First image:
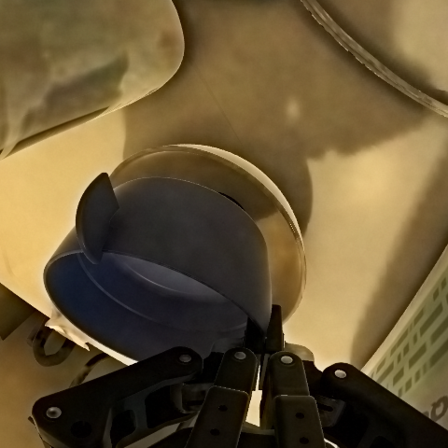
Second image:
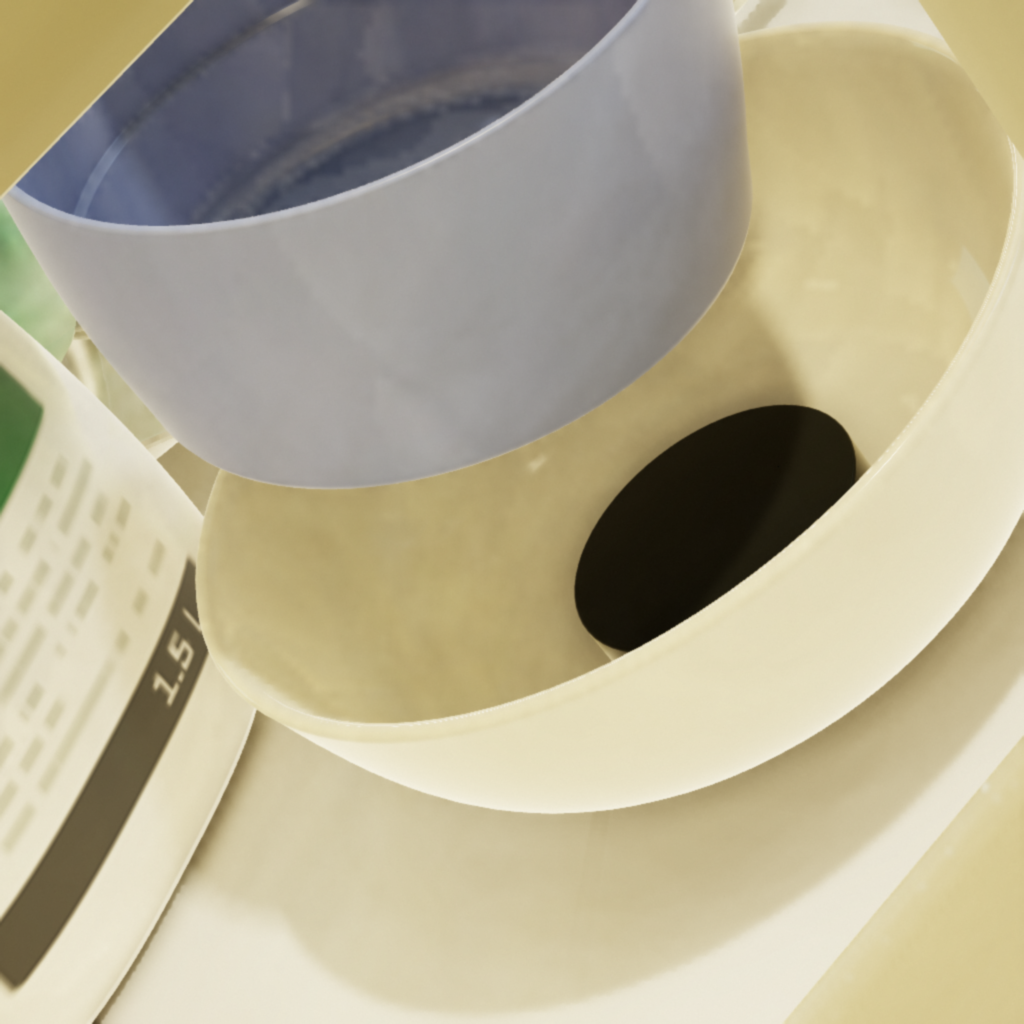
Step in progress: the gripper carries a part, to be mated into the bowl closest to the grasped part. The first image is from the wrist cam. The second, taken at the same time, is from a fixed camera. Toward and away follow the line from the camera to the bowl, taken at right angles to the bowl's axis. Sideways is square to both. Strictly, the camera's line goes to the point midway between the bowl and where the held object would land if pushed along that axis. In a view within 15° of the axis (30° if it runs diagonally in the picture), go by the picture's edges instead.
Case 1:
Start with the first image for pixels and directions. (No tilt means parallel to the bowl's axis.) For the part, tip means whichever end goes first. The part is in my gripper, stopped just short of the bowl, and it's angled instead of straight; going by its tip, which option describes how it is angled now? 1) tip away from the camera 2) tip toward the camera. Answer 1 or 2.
2
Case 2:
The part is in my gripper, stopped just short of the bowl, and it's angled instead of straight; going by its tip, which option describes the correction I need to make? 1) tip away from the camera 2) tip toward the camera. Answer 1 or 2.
1
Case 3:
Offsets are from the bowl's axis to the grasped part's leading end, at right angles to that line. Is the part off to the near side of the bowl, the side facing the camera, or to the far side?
near
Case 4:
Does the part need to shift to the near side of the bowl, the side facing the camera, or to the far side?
far
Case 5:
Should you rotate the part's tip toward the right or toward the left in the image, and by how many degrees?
Toward the right, 14°
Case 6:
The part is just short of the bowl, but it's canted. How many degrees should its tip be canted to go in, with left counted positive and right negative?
-14°
